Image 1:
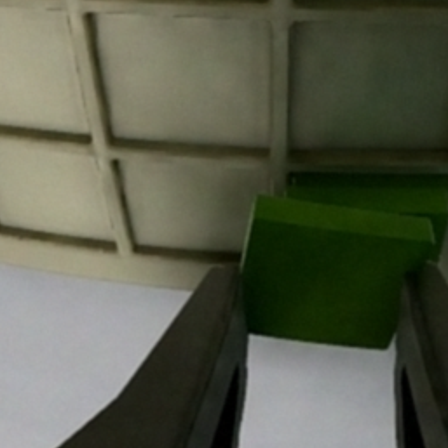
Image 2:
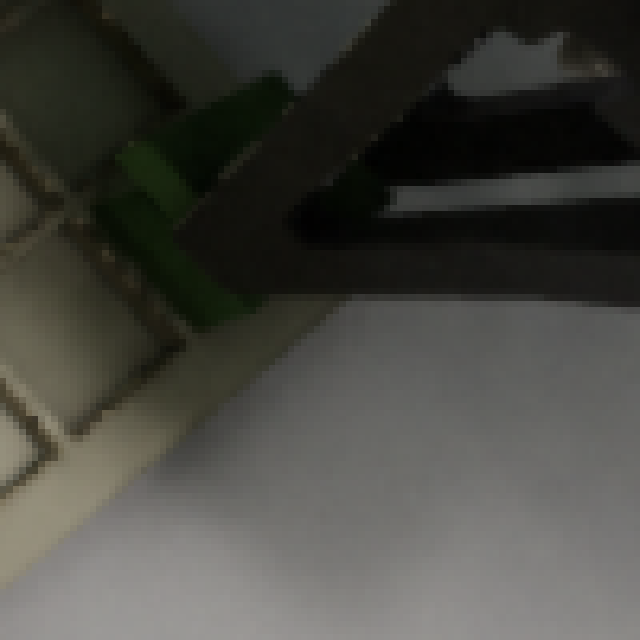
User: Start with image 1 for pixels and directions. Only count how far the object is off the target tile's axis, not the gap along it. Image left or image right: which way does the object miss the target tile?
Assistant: Image left
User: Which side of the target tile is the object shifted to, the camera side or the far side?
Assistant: The camera side, 6.0 mm.
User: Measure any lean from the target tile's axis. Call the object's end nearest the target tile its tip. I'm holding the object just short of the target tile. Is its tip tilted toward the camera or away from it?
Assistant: Away from the camera.
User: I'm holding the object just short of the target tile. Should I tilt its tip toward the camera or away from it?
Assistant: Toward the camera.
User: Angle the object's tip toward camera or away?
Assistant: toward
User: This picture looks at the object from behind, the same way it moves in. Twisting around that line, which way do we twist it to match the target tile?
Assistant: Counterclockwise.
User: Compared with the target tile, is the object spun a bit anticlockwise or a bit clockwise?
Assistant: clockwise
